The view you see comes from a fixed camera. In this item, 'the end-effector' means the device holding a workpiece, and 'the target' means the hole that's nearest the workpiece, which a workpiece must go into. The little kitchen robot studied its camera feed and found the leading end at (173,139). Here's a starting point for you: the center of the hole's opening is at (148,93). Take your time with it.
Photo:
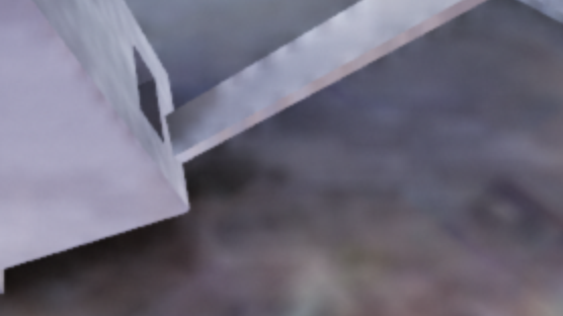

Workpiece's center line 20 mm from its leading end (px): (328,55)
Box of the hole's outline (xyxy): [132, 41, 164, 144]
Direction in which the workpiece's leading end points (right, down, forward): [-0.80, 0.40, 0.45]
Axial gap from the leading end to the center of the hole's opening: 3 mm
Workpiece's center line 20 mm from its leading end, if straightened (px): (340,81)
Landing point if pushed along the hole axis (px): (154,146)
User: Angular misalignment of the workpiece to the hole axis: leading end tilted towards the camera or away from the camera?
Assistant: Away
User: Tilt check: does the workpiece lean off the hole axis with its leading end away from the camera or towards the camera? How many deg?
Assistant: Away, 10.0°
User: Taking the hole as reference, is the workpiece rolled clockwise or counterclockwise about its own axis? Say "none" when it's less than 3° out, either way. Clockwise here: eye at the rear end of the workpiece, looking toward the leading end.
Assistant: Counterclockwise
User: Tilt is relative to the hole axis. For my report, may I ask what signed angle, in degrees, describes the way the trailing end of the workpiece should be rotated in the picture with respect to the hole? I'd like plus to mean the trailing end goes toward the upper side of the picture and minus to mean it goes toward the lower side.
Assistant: -9.1°
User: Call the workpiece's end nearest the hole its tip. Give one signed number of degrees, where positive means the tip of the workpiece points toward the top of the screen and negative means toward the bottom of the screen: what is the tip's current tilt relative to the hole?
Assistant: -9.1
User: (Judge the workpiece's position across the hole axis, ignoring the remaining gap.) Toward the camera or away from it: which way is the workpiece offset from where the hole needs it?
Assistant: Toward
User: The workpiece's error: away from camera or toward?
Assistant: Toward the camera.
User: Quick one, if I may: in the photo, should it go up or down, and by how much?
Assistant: Up, 6 mm
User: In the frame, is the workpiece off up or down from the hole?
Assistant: down
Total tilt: 13.4°
